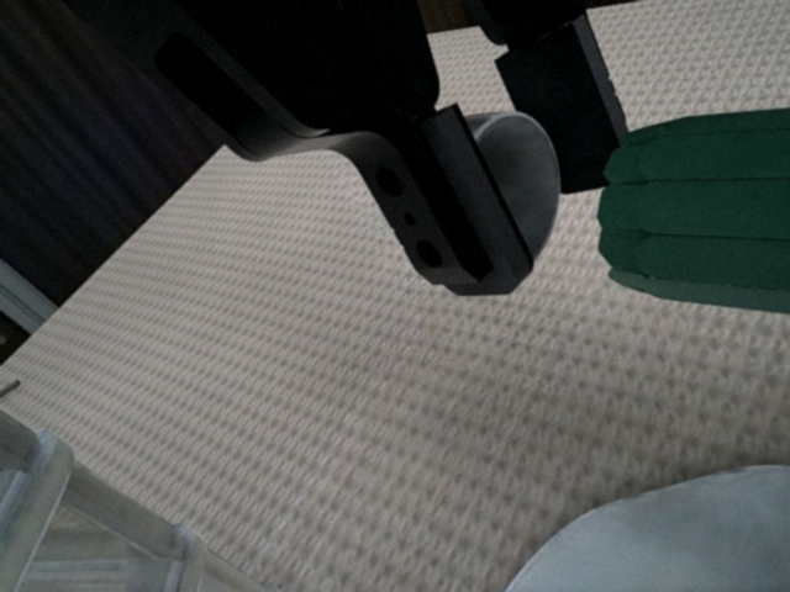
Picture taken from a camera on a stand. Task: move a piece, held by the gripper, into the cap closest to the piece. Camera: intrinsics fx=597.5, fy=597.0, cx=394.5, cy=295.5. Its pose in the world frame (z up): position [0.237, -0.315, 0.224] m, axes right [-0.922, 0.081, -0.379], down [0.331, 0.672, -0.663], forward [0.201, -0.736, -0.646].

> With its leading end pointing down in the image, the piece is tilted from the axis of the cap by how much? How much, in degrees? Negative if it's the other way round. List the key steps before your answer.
Leading end at (630, 209)
20 mm back along its center line: (746, 212)
If it were straight, that would be at (743, 216)
The difference has a component of 4.5 px up in the image
At about 6.0 px/mm, that's 4.5 / 6.0 = 0.8 mm
Its back end leans asin(0.8 / 20) = 2° that way, so its leading end points down in the image
Answer: 2
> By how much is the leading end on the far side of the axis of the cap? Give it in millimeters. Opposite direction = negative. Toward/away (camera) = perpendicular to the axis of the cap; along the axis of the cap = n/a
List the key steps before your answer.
Leading end at (630, 209), cap at (512, 197)
Gap along the axis ≈ 29.7 mm
Pushed straight in, it lands at (507, 202)
Its miss has a component of 4.4 px towards the camera
Scale that way ≈ 2.7 px/mm
Offset = 4.4 / 2.7 = 1.6 mm
Answer: -1.6
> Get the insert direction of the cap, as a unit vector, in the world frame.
[0.70, -0.70, -0.12]
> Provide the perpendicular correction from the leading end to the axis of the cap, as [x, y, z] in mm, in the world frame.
[-1.4, -1.4, -0.2]
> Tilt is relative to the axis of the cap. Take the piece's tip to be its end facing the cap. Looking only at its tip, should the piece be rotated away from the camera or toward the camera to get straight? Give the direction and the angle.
Away from the camera, 4°
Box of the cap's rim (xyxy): [462, 121, 555, 271]
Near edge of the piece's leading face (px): (594, 207)
